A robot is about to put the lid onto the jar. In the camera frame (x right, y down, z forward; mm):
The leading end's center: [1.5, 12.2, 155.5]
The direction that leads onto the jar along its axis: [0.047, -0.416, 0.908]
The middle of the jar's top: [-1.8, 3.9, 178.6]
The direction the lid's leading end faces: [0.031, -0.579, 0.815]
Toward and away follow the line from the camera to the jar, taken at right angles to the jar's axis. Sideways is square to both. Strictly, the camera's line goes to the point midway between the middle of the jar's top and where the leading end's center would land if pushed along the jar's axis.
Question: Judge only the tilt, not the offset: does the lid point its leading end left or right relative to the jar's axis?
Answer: Left
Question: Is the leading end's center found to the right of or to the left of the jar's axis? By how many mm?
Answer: 4 mm right
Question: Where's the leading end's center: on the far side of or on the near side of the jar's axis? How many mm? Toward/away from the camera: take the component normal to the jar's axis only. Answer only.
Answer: 3 mm to the near side
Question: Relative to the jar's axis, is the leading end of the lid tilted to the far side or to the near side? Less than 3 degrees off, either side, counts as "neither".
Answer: Near side
